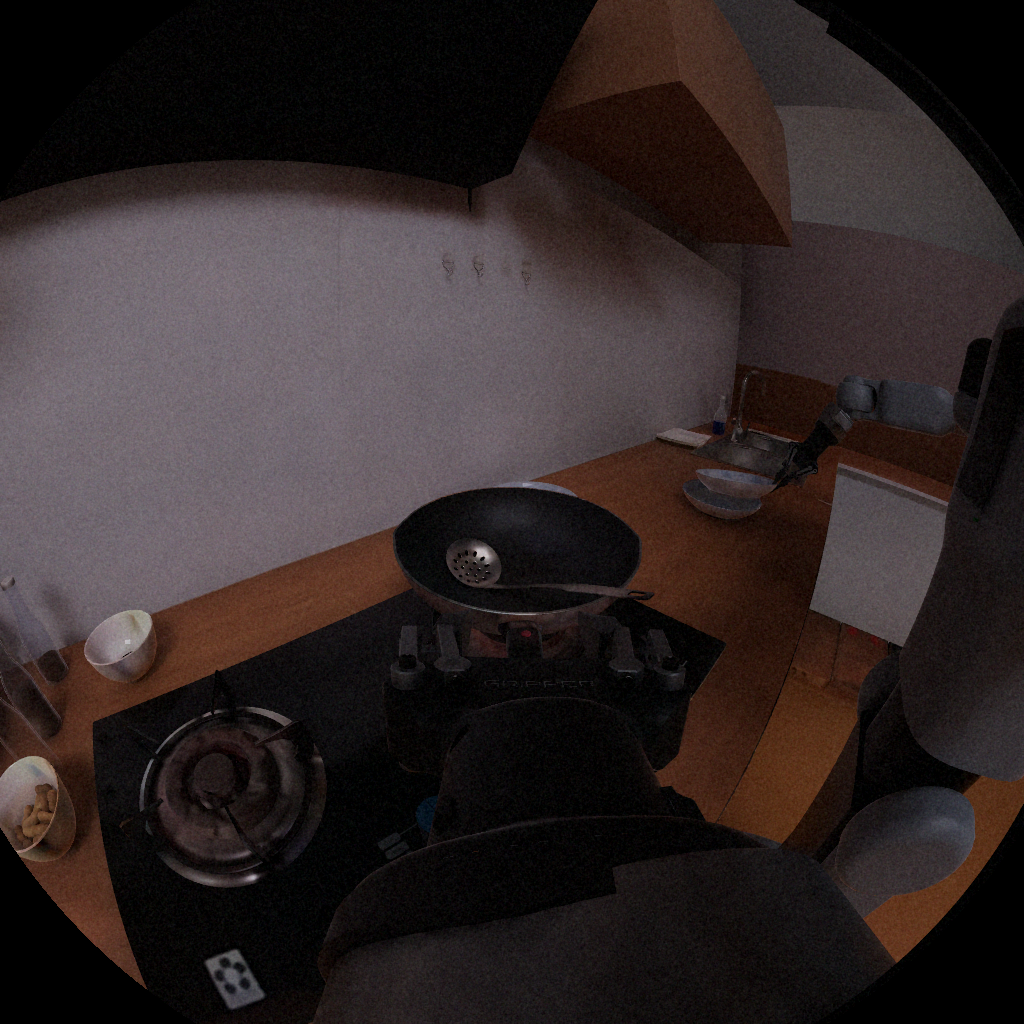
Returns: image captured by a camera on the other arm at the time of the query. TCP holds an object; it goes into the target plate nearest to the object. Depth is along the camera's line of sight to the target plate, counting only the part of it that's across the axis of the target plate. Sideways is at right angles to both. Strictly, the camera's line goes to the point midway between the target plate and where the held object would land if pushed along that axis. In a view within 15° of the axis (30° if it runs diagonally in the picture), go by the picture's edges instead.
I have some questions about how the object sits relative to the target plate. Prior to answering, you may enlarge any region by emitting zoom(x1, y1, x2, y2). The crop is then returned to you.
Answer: zoom(660, 410, 820, 570)
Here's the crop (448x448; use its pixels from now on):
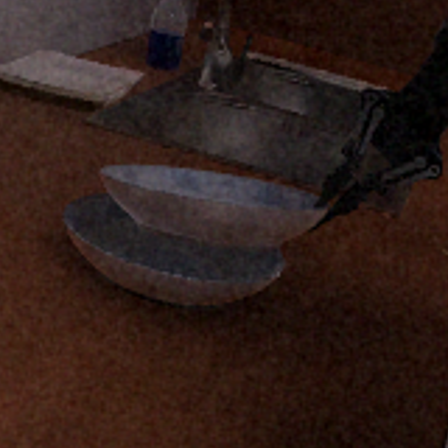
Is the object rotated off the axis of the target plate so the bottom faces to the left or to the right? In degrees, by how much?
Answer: right, 5°
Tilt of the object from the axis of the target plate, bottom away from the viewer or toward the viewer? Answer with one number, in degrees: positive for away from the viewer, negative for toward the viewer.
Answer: -9
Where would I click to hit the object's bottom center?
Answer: (208, 233)
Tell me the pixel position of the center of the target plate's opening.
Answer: (174, 234)
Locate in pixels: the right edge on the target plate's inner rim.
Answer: (282, 260)
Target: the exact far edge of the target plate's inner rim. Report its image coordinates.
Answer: (183, 202)
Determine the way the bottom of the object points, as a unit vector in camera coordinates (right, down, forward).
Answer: [-0.03, 0.97, 0.25]
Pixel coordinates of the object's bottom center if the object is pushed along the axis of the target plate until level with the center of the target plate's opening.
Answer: (205, 248)
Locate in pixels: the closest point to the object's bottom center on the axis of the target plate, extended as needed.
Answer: (177, 220)
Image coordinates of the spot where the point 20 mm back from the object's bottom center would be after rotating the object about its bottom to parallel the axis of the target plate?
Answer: (213, 211)
